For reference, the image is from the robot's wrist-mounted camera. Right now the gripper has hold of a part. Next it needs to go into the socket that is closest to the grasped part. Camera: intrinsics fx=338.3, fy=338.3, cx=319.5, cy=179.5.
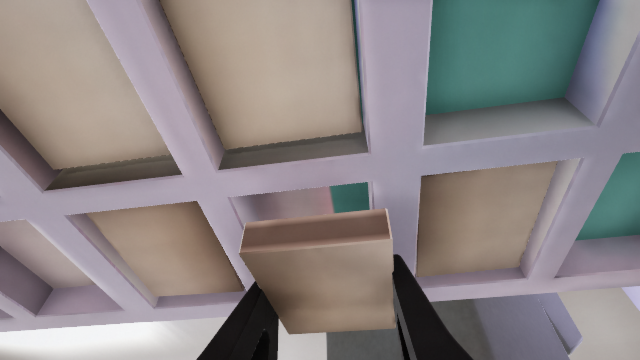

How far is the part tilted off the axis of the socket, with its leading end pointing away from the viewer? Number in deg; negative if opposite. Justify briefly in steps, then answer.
If it were straight, the part would be seen about 56° from end-on
It's seen about 60° from end-on
Its tail end leans 60 - 56 = 4° away from the viewer, so its leading end points toward the viewer
So: -4
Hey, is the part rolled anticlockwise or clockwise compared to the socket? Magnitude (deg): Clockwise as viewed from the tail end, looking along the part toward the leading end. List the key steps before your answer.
Across its leading end, its midline runs from (271, 271) to (390, 261)
Matched to the socket, that would run from (270, 271) to (390, 262)
So it's rolled about 1° anticlockwise
So: Anticlockwise, 1 deg
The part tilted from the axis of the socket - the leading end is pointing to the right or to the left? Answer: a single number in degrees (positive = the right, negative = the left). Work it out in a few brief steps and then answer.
Leading end at (329, 266)
10 mm back along its center line: (329, 297)
If it were straight, that would be at (330, 296)
The difference has a component of 0.6 px to the left
At about 3.44 px/mm, that's 0.6 / 3.44 = 0.2 mm
Its tail end leans asin(0.2 / 10) = 1° that way, so its leading end points to the right
So: 1
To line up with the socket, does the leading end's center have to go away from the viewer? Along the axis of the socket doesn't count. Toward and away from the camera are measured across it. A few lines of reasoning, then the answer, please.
Leading end at (329, 266), socket at (314, 251)
Gap along the axis ≈ 7.4 mm
Pushed straight in, it lands at (328, 247)
Its miss has a component of 3.3 px toward the viewer
Scale that way ≈ 1.85 px/mm
Offset = 3.3 / 1.85 = 1.8 mm
So: Yes
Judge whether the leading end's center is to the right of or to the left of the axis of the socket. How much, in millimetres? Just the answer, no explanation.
Right, 4.6 mm
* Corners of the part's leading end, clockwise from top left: (244, 221), (387, 206), (391, 300), (290, 307)
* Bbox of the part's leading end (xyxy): [244, 206, 391, 307]
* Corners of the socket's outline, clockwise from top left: (228, 197), (371, 181), (378, 290), (275, 299)
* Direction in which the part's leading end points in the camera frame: [0.01, -0.71, 0.71]
